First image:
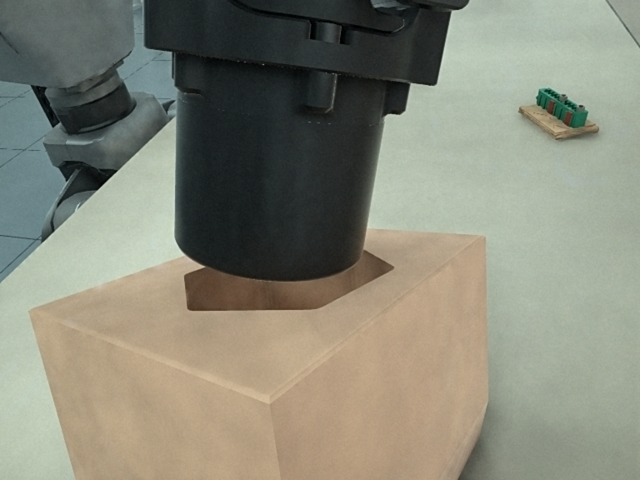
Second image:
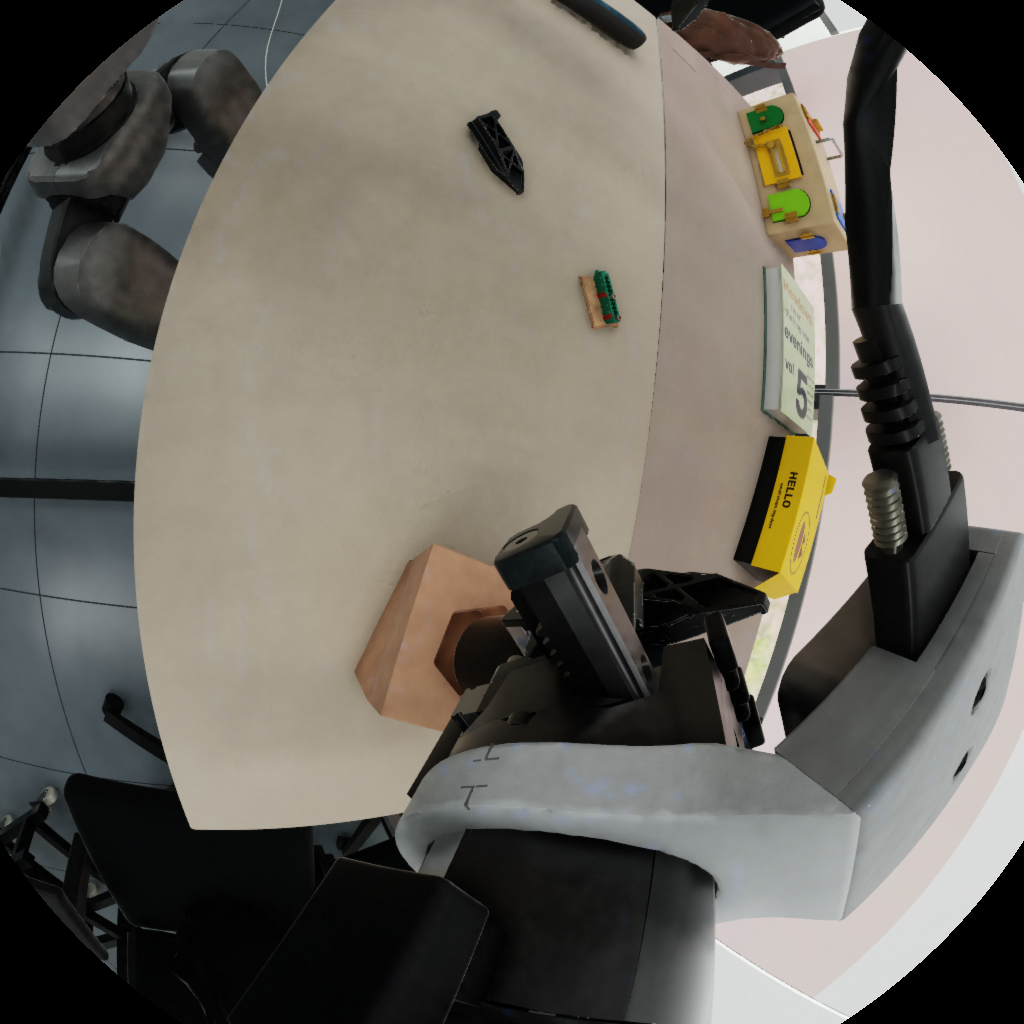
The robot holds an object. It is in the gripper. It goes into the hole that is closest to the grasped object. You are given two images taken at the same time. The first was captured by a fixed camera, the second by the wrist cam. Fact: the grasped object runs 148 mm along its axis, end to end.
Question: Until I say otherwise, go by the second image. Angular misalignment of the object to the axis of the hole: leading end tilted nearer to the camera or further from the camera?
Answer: Nearer

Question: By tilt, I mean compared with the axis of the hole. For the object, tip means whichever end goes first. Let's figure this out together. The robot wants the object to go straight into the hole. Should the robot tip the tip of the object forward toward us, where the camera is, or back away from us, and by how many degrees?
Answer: Back away from us, 14 degrees.

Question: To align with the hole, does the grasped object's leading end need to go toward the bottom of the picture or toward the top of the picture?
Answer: Up

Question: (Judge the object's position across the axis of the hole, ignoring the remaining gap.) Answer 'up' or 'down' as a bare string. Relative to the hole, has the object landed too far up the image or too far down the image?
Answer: down

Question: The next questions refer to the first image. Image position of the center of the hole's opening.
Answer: [284, 271]

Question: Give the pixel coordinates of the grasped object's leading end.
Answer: [270, 244]

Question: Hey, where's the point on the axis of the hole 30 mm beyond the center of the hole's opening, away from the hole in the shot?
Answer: [269, 162]

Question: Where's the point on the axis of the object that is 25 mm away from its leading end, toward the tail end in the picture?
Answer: [279, 151]

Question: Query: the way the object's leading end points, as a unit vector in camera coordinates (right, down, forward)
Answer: [-0.12, 0.93, 0.35]

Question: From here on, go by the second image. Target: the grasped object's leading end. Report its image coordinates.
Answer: [490, 661]

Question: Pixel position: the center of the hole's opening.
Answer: [486, 654]

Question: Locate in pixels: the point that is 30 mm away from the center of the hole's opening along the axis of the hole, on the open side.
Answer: [509, 655]

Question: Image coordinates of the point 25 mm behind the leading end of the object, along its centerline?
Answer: [521, 663]

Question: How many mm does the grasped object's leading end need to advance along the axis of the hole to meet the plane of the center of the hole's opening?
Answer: 8.8 mm

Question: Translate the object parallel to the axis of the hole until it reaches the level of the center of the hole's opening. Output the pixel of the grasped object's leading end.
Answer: [484, 660]

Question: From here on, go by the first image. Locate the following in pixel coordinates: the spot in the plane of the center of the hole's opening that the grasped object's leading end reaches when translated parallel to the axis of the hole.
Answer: [274, 275]
